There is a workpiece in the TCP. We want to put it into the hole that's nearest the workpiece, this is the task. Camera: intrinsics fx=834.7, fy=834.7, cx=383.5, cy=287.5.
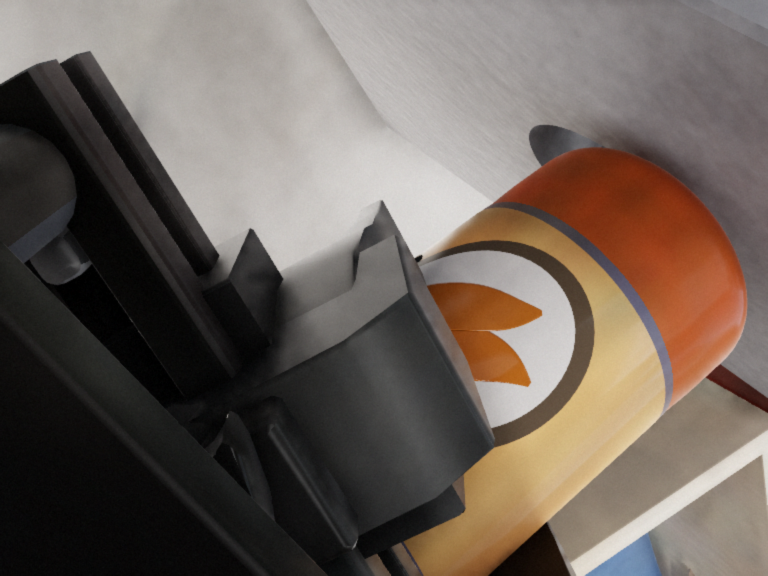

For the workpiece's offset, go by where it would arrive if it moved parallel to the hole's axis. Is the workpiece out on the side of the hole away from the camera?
No
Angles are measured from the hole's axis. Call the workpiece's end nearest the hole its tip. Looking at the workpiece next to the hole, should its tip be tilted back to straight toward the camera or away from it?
Its tip should be tilted back toward the camera.
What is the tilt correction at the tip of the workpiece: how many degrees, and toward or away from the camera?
20° toward the camera
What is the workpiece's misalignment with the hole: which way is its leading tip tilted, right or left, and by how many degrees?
Right, 9 degrees
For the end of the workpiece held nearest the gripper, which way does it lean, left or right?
left
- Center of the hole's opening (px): (620, 204)
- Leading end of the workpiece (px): (648, 246)
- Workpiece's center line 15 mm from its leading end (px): (569, 311)
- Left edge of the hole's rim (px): (528, 133)
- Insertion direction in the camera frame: [0.65, -0.76, 0.03]
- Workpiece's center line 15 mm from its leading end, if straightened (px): (574, 333)
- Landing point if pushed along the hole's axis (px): (678, 210)
